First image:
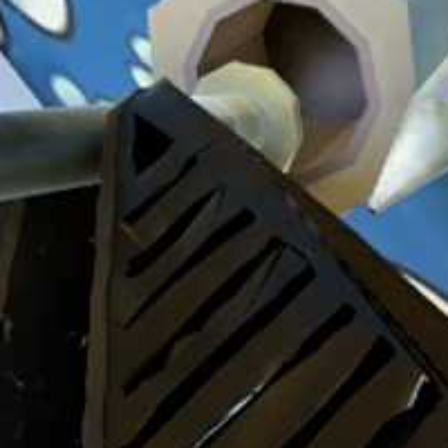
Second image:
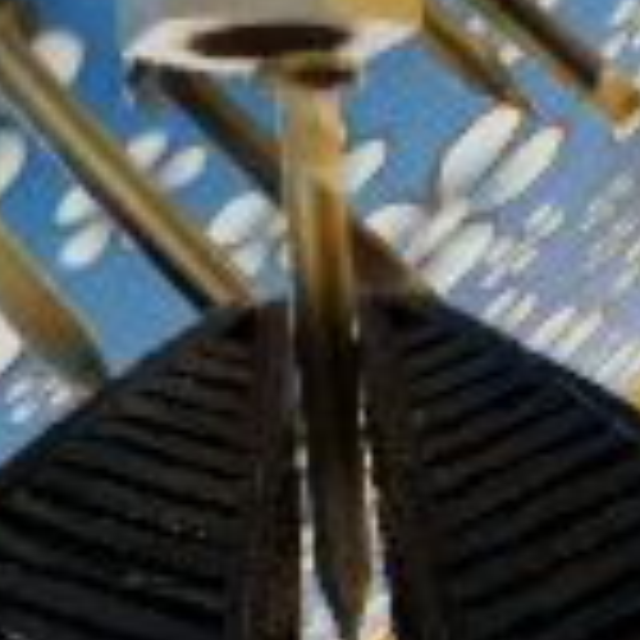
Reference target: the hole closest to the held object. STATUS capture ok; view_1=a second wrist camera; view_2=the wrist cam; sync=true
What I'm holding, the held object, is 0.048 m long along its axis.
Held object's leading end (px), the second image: [303, 53]
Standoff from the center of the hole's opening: 1.3 mm
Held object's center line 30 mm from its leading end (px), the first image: [65, 147]
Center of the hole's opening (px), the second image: [268, 42]
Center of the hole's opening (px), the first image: [279, 85]
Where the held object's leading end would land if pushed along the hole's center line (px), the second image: [302, 36]
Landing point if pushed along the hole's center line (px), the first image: [258, 119]
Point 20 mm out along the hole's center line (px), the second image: [283, 296]
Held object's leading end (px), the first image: [253, 123]

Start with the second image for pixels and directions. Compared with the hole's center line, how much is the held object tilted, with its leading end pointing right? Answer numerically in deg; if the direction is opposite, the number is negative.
-1

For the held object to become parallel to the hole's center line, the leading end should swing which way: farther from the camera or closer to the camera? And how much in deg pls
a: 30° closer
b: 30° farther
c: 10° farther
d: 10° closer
c

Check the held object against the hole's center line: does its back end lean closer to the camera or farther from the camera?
Farther

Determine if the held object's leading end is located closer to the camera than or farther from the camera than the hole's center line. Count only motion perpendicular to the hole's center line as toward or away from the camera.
Closer

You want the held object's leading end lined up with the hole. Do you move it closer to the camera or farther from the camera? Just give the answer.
Farther
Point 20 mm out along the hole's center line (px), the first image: [195, 145]
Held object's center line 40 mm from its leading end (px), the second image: [342, 556]
